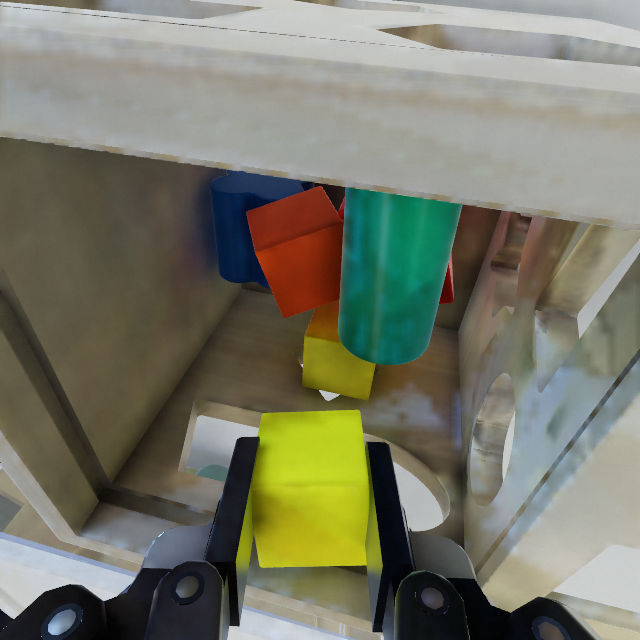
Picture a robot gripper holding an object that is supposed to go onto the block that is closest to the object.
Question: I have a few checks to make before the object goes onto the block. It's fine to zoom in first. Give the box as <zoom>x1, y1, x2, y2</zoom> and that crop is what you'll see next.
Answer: <zoom>170, 280, 480, 590</zoom>
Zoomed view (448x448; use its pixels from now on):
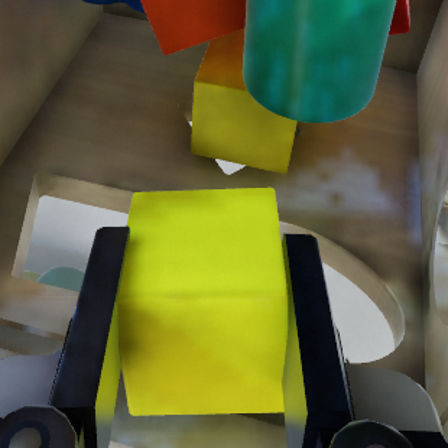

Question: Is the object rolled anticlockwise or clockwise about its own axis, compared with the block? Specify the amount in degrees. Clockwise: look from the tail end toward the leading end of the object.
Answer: anticlockwise, 8 deg

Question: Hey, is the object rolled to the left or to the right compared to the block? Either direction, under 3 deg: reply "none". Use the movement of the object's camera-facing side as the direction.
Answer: left

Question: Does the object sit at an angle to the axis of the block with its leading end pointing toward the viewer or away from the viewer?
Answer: away

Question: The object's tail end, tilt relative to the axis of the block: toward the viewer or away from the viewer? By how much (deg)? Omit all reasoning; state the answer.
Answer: toward, 16 deg

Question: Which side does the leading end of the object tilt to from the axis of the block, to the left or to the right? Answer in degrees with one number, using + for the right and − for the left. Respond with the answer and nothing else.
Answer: -10

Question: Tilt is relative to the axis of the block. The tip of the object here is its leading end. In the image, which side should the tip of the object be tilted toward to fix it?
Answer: Right

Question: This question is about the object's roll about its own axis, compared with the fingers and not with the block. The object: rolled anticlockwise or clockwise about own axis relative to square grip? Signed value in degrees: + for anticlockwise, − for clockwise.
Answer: 6

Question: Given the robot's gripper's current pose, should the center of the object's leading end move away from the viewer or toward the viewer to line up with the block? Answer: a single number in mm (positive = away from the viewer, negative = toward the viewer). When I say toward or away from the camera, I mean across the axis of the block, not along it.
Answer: 5.2

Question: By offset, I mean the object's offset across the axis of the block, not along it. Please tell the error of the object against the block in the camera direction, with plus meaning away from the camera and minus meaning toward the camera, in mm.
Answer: -5.2 mm

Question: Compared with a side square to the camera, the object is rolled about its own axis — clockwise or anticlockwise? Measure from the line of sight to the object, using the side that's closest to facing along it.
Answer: anticlockwise
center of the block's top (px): [241, 130]
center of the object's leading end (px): [207, 242]
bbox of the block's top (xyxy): [189, 80, 301, 175]
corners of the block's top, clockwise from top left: [192, 80], [301, 102], [286, 175], [189, 154]
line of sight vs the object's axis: 42 deg
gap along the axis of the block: 40.4 mm
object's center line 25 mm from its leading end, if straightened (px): [176, 354]
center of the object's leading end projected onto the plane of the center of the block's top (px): [243, 116]
